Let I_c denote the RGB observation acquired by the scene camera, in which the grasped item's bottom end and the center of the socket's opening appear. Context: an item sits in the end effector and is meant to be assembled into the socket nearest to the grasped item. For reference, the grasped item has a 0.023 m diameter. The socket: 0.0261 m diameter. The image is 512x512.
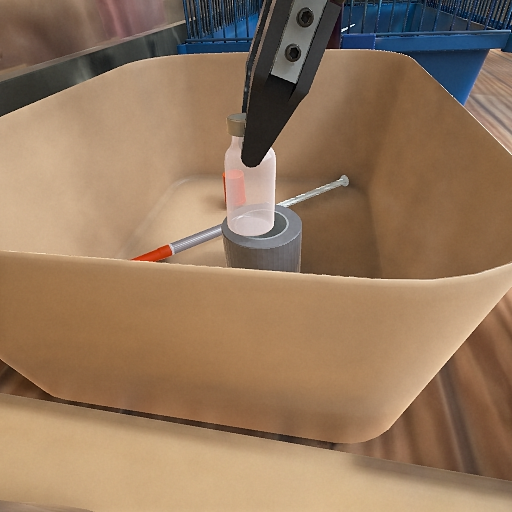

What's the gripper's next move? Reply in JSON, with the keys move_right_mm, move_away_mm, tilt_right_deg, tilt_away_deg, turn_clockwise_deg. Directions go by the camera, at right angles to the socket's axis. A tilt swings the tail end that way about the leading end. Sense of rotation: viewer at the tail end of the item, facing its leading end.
{"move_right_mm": 5.5, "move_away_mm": 6.1, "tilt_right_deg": -3, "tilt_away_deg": -6, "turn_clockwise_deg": 0}
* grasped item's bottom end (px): (250, 226)
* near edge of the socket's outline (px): (262, 238)
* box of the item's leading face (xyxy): [227, 216, 273, 237]
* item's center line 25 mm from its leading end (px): (250, 178)
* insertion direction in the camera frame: [0.05, 0.78, 0.63]
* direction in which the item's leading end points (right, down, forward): [0.00, 0.84, 0.54]
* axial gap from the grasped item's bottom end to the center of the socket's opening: 3 mm
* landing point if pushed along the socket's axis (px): (251, 230)
